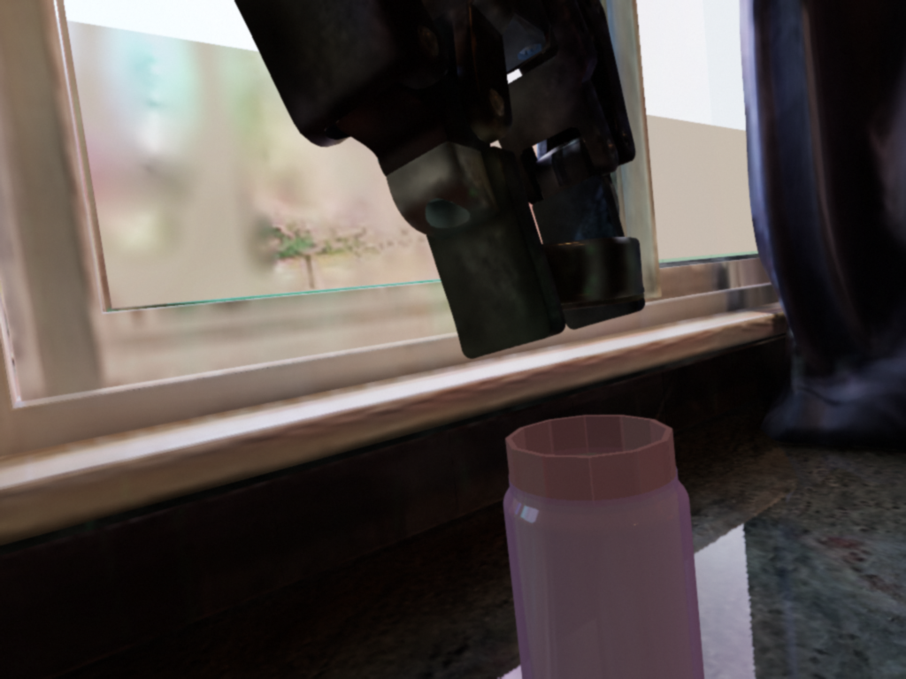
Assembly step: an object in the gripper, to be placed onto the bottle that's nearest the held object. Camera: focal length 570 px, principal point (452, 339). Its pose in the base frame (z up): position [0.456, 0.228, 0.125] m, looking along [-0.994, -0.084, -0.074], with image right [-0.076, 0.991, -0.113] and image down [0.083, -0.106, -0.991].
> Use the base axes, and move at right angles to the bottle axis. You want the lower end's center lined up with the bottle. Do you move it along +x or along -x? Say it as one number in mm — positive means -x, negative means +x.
-4

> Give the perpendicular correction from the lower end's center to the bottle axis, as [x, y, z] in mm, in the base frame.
[3.7, 5.8, 0.0]

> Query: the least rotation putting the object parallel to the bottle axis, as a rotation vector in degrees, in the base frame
[0, 0, 0]

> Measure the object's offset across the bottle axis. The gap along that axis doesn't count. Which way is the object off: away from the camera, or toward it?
away

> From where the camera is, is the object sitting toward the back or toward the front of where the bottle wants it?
back

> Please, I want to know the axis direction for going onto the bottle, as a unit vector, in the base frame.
[0.00, 0.00, -1.00]
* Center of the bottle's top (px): (586, 433)
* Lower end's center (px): (547, 307)
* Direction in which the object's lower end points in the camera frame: [0.11, 0.99, 0.08]
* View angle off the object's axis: 88°
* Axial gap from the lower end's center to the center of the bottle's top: 31 mm
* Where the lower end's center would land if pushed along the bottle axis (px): (559, 431)
